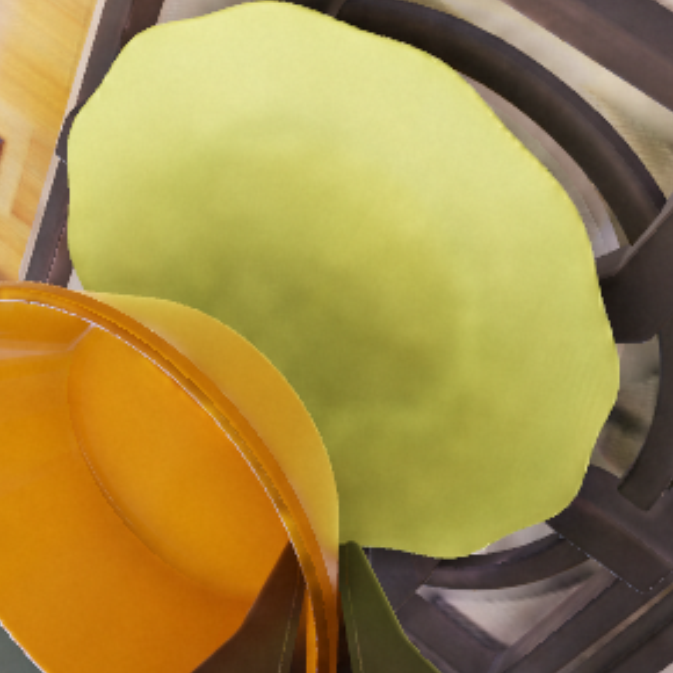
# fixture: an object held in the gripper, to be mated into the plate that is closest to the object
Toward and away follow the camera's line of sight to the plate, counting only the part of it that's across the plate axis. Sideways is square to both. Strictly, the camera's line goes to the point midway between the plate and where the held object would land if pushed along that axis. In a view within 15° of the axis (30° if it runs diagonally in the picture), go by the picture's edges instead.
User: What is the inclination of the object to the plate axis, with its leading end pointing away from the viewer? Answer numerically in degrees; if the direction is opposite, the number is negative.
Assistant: 0

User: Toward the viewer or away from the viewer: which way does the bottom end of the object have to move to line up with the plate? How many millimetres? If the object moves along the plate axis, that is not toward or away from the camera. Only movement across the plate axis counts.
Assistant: Toward, 15.7 mm

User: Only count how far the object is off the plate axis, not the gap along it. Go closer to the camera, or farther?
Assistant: Closer.

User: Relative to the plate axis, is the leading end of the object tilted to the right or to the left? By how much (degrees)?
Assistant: Right, 4°

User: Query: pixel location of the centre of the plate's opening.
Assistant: (295, 318)

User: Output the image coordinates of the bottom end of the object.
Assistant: (200, 448)

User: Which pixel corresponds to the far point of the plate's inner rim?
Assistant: (186, 429)

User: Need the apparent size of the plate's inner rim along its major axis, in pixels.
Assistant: 491 px

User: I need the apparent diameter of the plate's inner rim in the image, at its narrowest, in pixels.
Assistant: 366 px

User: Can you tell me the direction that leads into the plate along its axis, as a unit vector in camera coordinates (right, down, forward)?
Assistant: [0.55, -0.49, 0.67]

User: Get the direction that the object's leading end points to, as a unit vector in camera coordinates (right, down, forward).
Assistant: [0.60, -0.44, 0.67]

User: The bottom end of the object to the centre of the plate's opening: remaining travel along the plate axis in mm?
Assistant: 20.7 mm

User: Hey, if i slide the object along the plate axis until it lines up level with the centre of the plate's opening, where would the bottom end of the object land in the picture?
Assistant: (265, 381)

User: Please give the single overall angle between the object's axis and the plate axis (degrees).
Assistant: 4°
